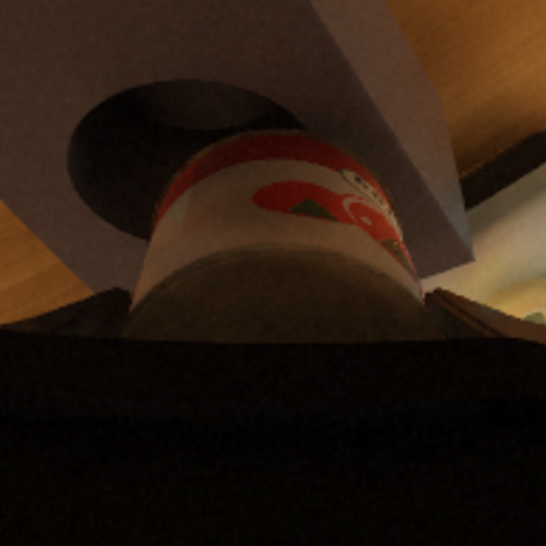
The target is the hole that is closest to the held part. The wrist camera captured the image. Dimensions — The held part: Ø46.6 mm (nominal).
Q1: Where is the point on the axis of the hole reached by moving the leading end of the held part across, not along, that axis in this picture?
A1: [190, 227]
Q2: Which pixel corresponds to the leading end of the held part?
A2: [275, 247]
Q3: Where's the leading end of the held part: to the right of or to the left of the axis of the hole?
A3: Right
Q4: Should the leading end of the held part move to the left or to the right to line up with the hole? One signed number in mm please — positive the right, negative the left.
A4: -15
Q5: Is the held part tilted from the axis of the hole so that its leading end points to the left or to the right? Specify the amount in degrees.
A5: Right, 2°
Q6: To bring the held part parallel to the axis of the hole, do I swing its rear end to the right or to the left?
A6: Right
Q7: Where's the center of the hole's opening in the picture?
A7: [192, 171]
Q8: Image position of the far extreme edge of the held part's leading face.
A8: [271, 356]
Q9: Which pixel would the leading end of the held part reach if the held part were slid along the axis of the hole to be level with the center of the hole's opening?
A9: [273, 191]
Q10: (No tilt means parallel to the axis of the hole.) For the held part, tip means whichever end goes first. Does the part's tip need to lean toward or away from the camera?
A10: It needs to lean toward the camera.
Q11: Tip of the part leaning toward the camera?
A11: No
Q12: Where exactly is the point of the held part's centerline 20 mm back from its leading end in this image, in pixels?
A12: [276, 291]
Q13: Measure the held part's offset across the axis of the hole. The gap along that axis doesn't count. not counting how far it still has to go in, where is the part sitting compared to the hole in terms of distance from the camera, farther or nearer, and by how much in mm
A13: farther, 6 mm
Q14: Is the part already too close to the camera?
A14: No
